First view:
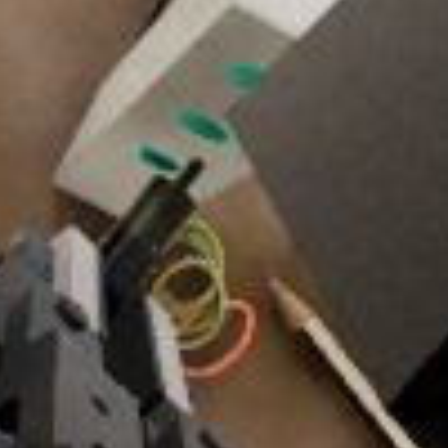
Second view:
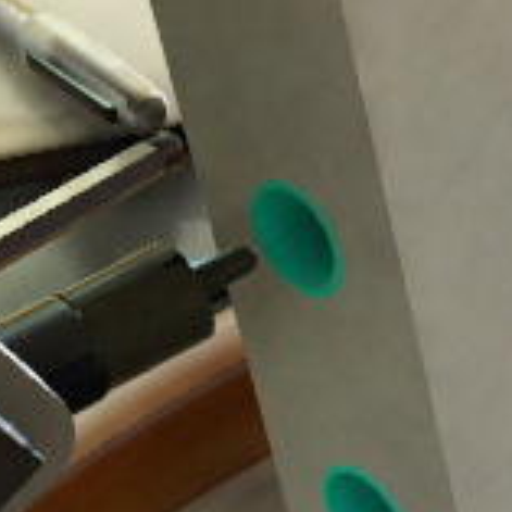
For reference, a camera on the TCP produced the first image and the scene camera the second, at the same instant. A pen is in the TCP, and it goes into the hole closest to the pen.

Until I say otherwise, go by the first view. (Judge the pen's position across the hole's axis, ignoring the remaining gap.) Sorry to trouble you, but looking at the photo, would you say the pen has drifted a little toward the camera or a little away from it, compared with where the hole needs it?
toward

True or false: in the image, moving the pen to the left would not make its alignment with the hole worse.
True

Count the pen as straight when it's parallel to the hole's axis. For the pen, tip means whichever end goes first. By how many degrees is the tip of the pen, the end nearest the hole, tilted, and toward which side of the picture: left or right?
13° to the right
